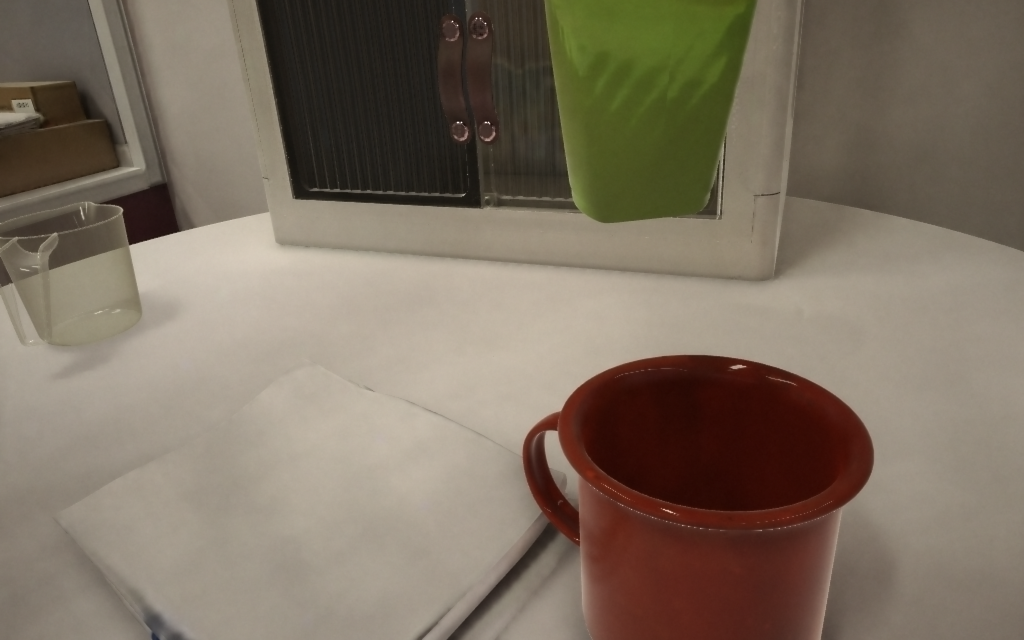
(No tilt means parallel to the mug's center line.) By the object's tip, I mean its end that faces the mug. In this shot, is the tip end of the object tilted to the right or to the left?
It's tilted to the left.
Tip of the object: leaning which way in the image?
Left
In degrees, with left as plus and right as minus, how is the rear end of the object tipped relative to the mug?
-3°
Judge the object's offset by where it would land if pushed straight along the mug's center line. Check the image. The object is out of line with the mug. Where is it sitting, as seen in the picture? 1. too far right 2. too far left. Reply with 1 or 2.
2
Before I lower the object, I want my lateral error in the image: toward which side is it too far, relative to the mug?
The left.
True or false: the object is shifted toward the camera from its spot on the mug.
True
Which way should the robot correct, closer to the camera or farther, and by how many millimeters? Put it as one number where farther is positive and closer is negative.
+17.6 mm
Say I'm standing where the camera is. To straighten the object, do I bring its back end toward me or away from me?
Away
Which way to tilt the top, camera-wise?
Away from the camera.
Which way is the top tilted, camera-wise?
Toward the camera.
